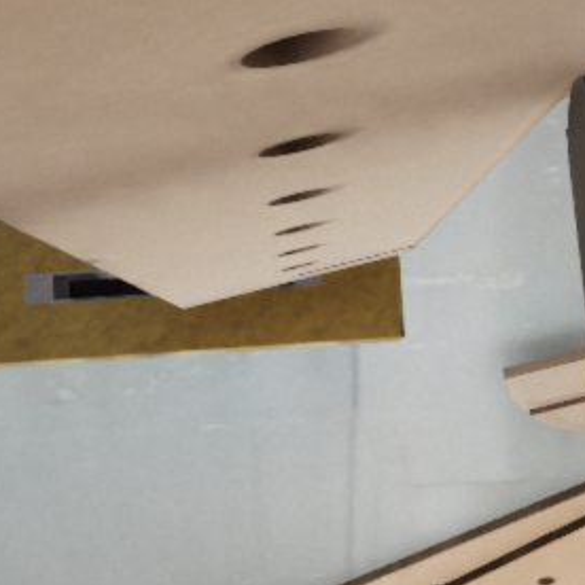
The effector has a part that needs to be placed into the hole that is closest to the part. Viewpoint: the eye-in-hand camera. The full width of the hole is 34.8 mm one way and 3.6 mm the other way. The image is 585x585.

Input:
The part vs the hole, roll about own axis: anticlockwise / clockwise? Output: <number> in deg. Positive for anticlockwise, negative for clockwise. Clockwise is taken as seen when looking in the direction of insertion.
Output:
10.5
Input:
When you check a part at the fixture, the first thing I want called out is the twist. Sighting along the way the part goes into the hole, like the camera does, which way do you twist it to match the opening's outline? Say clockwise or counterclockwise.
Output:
clockwise
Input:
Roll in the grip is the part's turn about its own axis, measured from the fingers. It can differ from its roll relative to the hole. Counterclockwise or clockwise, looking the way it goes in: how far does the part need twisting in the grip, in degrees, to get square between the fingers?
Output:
clockwise, 11.1 degrees
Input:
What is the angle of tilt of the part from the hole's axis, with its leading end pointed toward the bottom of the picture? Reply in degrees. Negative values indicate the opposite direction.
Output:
-0.4
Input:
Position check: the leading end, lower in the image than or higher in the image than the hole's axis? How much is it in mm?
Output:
higher, 1.5 mm
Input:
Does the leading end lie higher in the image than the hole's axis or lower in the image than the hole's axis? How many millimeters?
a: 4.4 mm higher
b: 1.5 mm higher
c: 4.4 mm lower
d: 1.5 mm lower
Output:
b
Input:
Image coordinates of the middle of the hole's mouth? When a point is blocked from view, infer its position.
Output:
(173, 279)
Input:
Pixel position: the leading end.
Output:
(295, 269)
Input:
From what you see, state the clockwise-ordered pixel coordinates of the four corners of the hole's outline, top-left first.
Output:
(52, 275), (292, 260), (294, 284), (53, 300)
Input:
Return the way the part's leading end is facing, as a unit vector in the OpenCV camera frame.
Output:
[-0.07, 0.14, 0.99]
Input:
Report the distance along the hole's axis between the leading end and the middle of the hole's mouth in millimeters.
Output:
Can't tell exactly from nearly end-on: probably 0 to 5 mm. A look from the side would settle it.
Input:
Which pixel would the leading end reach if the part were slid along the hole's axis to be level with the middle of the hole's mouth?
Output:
(295, 270)
